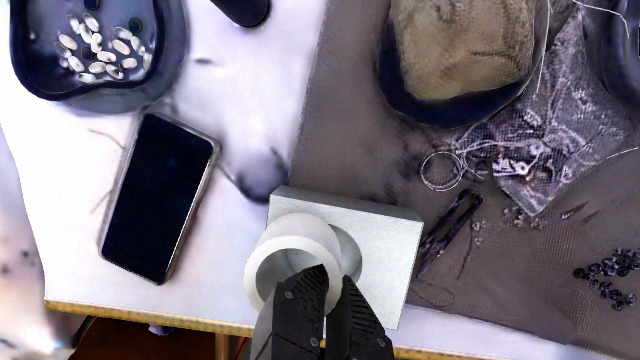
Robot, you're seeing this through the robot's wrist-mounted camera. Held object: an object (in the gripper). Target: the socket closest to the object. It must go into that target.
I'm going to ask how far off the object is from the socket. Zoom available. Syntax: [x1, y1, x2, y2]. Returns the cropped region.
[190, 160, 380, 350]
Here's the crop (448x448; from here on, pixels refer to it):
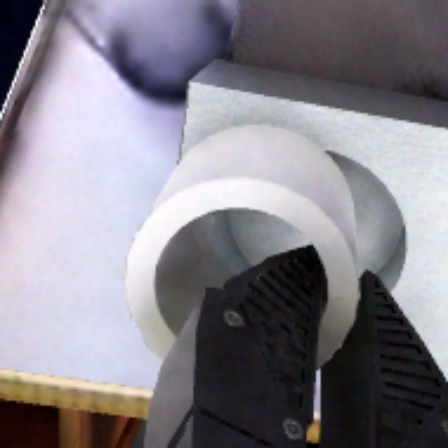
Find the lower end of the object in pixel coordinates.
(258, 215)
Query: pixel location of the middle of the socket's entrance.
(308, 241)
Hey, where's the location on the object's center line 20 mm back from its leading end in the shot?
(251, 243)
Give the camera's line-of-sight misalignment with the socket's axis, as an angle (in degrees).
27
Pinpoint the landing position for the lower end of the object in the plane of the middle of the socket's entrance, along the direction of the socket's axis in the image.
(262, 206)
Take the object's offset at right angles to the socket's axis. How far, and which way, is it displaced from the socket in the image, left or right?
18.8 mm left
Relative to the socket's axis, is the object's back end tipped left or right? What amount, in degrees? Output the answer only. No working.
4° right
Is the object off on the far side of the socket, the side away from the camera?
No
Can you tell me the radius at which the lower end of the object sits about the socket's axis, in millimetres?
20.2
